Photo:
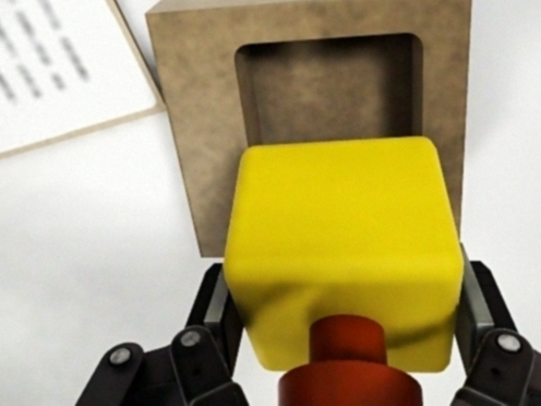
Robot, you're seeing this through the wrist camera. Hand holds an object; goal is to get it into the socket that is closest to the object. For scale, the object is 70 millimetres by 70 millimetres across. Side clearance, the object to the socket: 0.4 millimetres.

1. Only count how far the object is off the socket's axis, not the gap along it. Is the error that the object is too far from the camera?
Yes
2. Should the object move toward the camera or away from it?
toward
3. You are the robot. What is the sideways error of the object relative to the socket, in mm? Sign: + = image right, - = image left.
+4 mm
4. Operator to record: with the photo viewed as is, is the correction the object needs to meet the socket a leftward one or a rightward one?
Leftward
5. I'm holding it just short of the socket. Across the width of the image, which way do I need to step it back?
To the left.
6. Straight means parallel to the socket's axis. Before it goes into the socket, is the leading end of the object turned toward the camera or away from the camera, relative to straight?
toward
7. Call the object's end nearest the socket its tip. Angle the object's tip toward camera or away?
away
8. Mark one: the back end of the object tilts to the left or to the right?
right
